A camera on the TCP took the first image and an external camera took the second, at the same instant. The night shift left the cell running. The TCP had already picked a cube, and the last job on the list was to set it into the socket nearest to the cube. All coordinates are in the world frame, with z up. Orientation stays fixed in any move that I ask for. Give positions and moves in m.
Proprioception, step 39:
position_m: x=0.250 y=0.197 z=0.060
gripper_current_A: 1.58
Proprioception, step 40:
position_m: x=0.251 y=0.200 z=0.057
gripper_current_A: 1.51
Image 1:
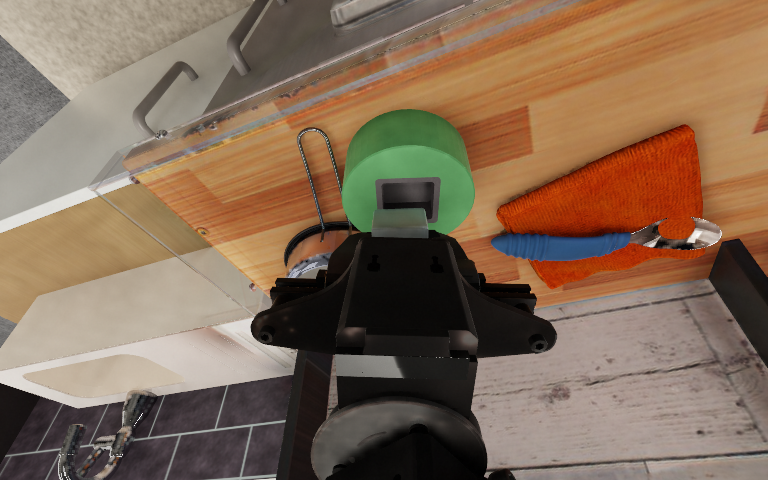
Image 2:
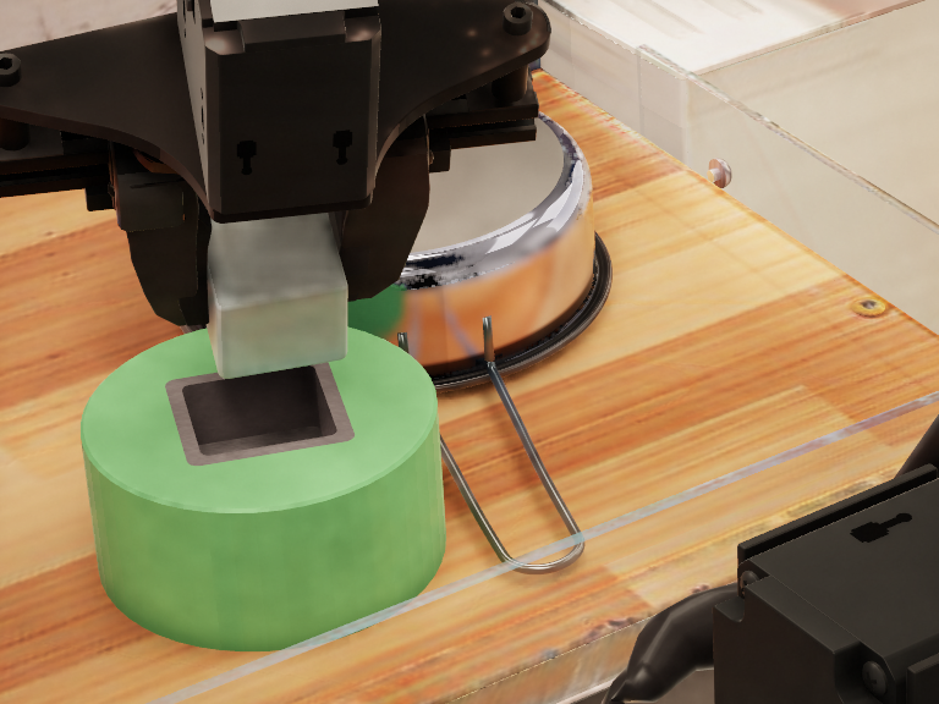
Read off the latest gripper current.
1.51 A

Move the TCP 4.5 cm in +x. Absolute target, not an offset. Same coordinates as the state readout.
x=0.296 y=0.200 z=0.057

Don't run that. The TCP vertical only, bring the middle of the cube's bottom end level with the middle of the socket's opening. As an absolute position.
x=0.251 y=0.200 z=0.040

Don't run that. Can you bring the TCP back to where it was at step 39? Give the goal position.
x=0.250 y=0.197 z=0.060
